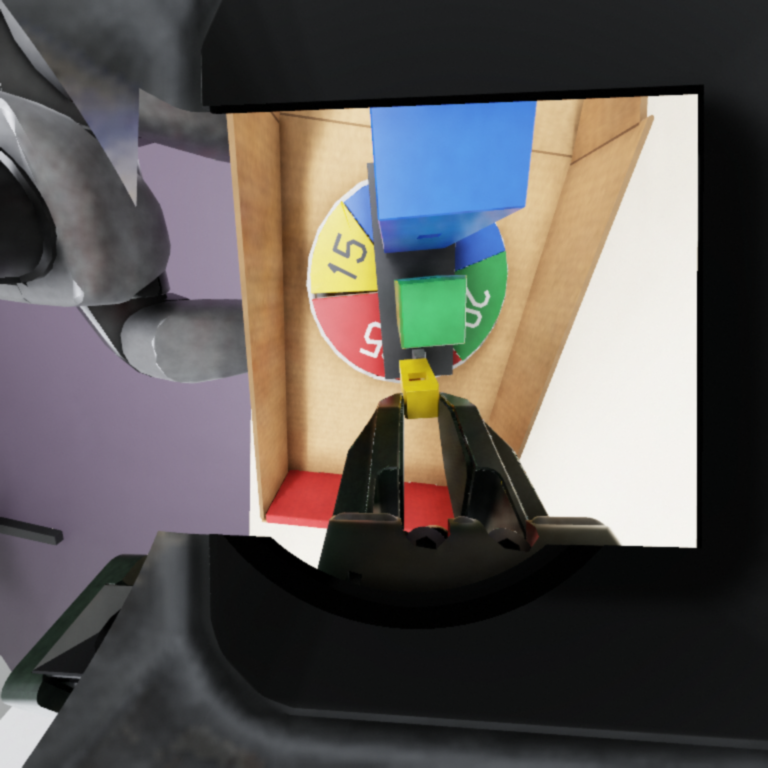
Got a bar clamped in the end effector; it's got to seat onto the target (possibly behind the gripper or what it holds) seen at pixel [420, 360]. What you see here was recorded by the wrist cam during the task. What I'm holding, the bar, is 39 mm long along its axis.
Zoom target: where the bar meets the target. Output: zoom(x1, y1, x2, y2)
zoom(350, 310, 450, 410)
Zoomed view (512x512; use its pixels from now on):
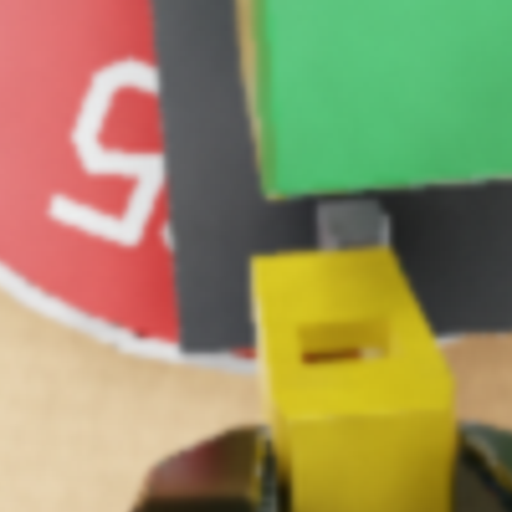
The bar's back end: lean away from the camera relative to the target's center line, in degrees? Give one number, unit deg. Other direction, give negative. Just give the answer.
0
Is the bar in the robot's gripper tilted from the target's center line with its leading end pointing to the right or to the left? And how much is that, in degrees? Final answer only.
Left, 1°
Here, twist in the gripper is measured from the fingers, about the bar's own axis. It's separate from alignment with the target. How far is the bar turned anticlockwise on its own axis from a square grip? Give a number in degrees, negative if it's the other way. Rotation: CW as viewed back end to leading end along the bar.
+2
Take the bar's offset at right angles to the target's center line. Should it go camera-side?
Yes.
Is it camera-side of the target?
No.
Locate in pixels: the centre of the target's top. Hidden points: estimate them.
(360, 260)
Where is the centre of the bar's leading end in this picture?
(323, 316)
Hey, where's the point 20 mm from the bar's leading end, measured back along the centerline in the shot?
(344, 391)
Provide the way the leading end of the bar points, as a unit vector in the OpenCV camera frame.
[0.01, -0.37, 0.93]
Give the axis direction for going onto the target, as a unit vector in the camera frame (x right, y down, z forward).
[0.02, -0.38, 0.92]
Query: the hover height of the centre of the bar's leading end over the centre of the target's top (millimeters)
3 mm
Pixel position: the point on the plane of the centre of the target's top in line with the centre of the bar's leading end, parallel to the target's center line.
(320, 305)
